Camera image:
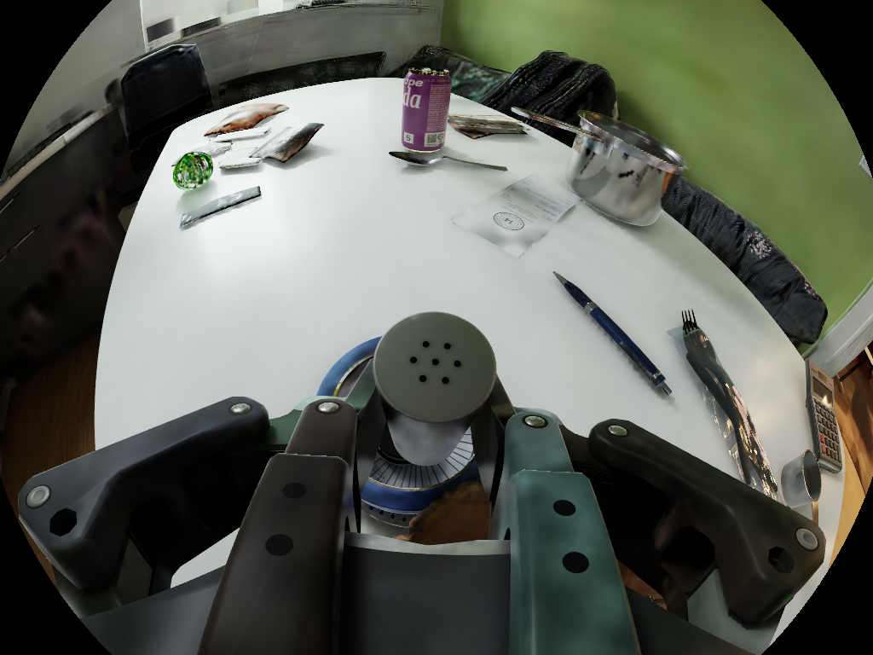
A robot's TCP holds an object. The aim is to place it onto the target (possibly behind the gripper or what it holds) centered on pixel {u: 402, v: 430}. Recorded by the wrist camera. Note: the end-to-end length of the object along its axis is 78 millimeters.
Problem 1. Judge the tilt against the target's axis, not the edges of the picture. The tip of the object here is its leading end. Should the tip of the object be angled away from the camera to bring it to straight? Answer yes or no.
no
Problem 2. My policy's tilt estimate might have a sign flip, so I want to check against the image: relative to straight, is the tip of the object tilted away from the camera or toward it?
The tip is tilted away from the camera.
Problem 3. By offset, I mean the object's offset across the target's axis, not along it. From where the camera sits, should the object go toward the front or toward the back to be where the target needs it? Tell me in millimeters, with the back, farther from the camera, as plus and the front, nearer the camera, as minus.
+5 mm
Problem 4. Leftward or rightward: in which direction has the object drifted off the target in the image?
Rightward
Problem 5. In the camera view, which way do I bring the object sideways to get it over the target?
To the left
